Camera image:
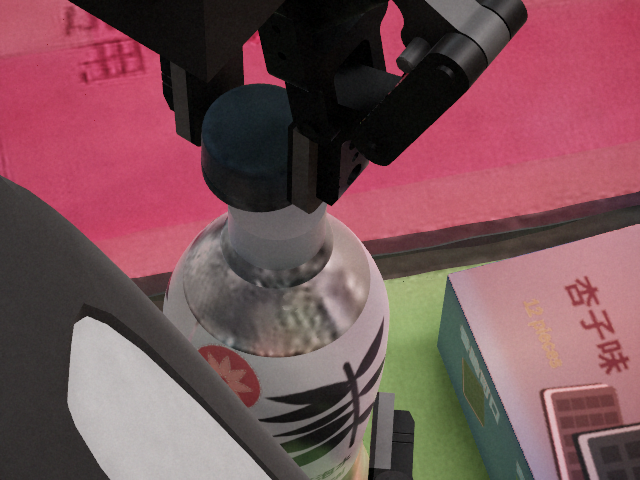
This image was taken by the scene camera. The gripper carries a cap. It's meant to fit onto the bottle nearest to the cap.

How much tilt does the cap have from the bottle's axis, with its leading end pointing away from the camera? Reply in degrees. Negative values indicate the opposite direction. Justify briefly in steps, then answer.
Leading end at (259, 165)
10 mm back along its center line: (259, 143)
If it were straight, that would be at (259, 143)
The difference has a component of 0.1 px closer to the camera
At about 3.03 px/mm, that's 0.1 / 3.03 = 0.0 mm
Its upper end leans asin(0.0 / 10) = 0° that way
=> 0
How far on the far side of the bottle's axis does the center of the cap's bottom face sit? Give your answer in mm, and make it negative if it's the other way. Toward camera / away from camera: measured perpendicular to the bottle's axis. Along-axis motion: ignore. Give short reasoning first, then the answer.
Leading end at (259, 165), bottle at (277, 198)
Gap along the axis ≈ 4.2 mm
Pushed straight on, it lands at (259, 174)
Its miss has a component of 24.7 px farther from the camera
Scale that way ≈ 3.02 px/mm
Offset = 24.7 / 3.02 = 8.2 mm
=> 8.2
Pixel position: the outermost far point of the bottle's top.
(277, 157)
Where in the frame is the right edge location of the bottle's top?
(327, 198)
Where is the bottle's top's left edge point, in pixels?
(227, 199)
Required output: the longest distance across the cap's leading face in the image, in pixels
117
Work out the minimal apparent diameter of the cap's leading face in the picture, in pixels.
95
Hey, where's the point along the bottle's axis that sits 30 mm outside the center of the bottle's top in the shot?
(277, 132)
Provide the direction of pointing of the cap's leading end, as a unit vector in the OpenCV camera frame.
[-0.02, 0.55, 0.84]
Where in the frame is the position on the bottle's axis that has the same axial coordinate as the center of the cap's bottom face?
(277, 189)
